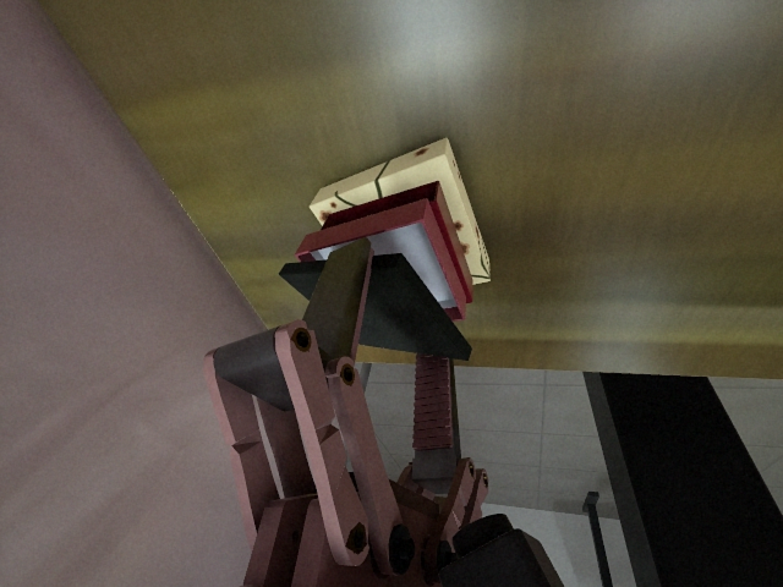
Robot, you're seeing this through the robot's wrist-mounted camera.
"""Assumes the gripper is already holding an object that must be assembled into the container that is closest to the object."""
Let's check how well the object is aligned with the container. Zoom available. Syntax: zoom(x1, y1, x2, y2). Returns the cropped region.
zoom(230, 30, 550, 350)
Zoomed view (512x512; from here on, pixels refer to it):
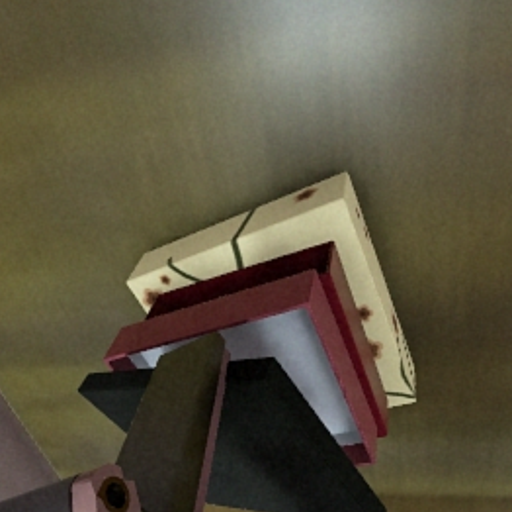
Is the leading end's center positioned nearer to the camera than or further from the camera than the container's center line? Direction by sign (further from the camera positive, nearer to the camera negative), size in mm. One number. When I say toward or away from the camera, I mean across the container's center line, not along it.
-17
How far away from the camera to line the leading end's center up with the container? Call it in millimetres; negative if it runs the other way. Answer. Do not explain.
17
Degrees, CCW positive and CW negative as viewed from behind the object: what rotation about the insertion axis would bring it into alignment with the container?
-5°
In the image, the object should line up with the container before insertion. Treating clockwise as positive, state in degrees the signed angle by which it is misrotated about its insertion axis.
-5°
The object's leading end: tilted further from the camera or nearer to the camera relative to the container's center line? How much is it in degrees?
16° nearer
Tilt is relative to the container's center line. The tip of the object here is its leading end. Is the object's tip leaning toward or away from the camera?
It's leaning toward the camera.
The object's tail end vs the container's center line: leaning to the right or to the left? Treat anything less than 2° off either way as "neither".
Left
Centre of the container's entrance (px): (244, 413)
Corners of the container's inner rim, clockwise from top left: (106, 361), (306, 306), (372, 462), (202, 486)
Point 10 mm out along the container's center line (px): (239, 431)
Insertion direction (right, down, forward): [0.17, -0.71, 0.68]
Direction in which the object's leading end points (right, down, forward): [0.38, -0.81, 0.45]
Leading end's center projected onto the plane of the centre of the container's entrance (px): (252, 383)
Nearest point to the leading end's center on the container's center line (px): (228, 470)
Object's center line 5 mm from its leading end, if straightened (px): (233, 451)
